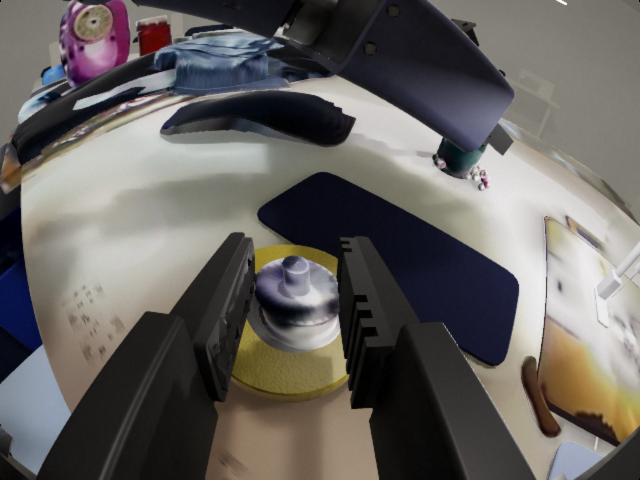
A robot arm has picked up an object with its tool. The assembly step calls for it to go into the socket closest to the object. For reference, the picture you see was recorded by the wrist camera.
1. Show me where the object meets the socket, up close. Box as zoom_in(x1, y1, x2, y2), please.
zoom_in(130, 180, 430, 480)
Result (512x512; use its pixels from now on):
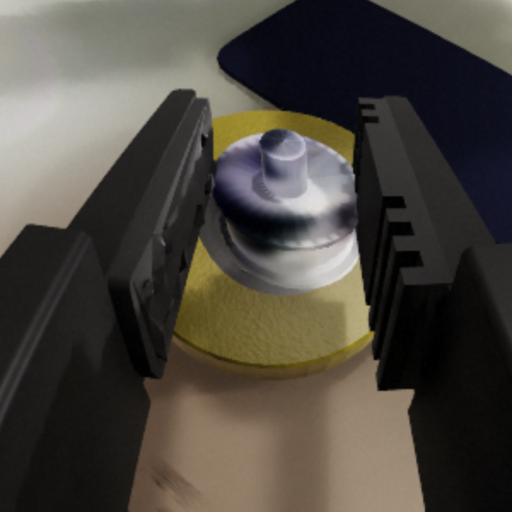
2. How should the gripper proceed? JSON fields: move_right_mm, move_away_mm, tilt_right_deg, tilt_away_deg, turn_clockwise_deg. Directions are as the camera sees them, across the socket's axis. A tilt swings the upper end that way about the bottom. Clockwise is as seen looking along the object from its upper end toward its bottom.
{"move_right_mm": -3.4, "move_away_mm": 14.7, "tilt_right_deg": 3, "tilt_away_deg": -11, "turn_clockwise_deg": 0}
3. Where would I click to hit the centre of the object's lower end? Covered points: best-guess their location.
(289, 226)
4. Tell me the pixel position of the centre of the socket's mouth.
(271, 218)
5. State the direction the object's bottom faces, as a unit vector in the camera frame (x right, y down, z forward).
[-0.04, 0.82, 0.57]
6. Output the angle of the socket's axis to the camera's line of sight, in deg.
30.1°
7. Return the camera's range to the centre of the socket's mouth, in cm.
10.2 cm
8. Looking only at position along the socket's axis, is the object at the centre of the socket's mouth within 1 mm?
no
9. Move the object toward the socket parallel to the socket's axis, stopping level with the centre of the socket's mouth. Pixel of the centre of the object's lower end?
(284, 282)
